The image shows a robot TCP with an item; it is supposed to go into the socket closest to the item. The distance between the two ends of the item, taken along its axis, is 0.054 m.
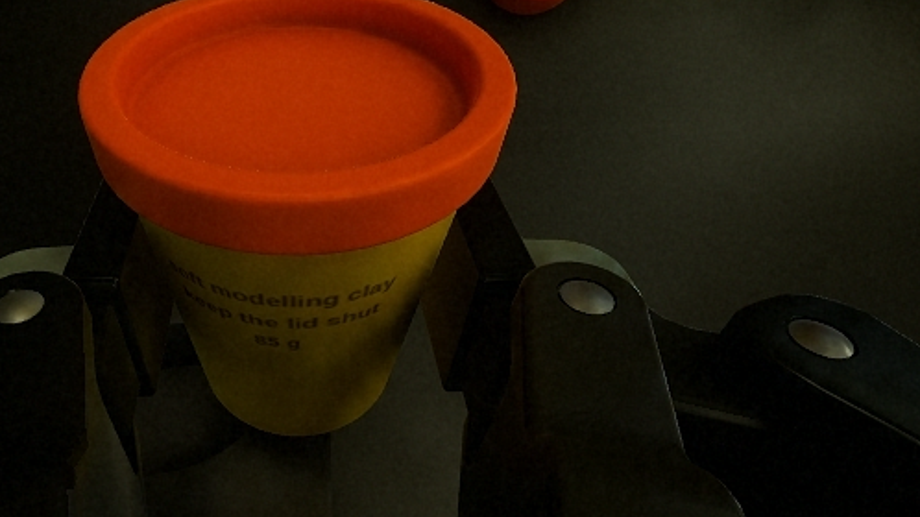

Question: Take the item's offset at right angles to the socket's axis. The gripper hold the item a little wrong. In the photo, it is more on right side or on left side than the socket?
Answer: Right side

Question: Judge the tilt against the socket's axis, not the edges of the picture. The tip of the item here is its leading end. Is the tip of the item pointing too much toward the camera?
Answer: No

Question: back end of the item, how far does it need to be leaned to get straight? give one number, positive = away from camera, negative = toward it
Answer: +11°

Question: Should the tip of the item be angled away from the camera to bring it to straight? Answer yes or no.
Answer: no
